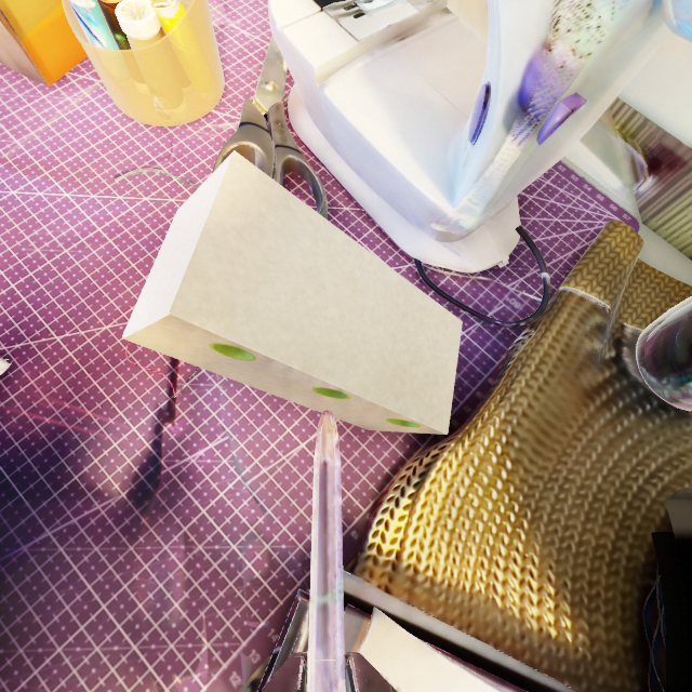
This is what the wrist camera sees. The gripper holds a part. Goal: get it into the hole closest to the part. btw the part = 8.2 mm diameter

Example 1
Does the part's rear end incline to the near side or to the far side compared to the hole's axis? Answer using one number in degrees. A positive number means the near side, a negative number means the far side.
+22
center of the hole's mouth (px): (331, 393)
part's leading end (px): (327, 410)
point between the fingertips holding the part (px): (326, 660)
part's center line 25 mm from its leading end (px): (327, 484)
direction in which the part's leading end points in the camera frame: [-0.03, -0.76, 0.65]
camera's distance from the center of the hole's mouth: 13.7 cm
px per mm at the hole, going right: 3.0
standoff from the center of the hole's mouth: 5.9 mm
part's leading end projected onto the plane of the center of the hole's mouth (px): (331, 393)
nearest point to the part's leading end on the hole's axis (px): (327, 410)
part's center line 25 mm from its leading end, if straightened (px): (309, 487)
